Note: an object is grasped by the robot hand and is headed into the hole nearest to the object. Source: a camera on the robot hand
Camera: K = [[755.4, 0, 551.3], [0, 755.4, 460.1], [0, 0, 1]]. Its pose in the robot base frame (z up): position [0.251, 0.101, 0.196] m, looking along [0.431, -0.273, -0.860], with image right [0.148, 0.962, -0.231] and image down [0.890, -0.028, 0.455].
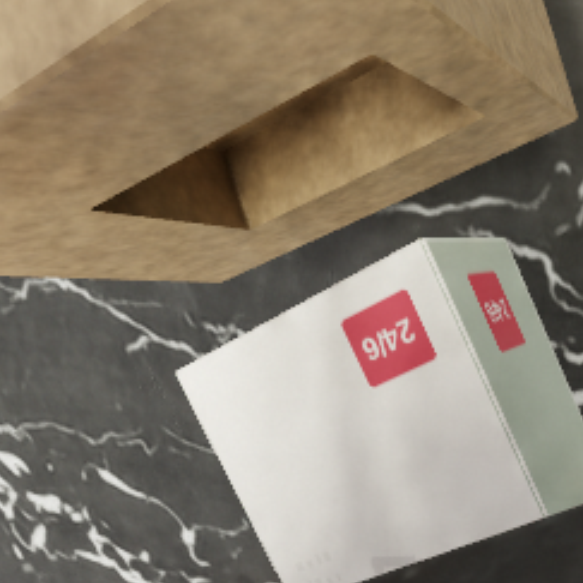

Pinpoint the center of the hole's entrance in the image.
(297, 160)
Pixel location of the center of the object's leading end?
(346, 301)
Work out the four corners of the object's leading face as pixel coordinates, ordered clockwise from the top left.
(172, 372), (422, 235), (505, 236), (294, 345)
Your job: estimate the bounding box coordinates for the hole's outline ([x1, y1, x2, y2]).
[88, 53, 485, 230]
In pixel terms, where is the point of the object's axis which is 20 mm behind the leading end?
(395, 404)
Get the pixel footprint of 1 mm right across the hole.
6.4
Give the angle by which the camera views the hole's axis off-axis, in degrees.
70.1
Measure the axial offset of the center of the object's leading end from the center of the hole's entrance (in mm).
21.4
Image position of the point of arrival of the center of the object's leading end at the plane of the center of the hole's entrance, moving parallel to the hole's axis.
(306, 182)
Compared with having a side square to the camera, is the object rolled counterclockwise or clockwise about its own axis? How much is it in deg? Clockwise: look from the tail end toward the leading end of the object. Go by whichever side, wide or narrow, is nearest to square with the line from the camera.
30.8° counterclockwise
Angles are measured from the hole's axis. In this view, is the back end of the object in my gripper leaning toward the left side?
No
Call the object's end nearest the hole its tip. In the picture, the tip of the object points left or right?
left
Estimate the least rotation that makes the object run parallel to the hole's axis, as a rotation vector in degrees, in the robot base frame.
[2, -4, -5]
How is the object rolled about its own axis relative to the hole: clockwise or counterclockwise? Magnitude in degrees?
0.4° clockwise
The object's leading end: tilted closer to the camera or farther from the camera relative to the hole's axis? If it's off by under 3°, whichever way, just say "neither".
neither
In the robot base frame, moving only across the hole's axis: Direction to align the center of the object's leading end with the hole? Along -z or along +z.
+z
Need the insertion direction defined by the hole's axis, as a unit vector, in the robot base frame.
[-0.93, -0.24, -0.28]
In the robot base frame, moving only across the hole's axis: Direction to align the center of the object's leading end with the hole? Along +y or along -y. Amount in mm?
4.8 mm +y
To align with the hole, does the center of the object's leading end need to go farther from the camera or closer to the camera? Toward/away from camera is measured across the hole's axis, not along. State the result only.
closer
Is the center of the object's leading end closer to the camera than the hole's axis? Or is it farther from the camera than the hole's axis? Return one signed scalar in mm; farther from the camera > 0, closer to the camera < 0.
+10.8
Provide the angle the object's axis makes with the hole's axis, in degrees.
6.7
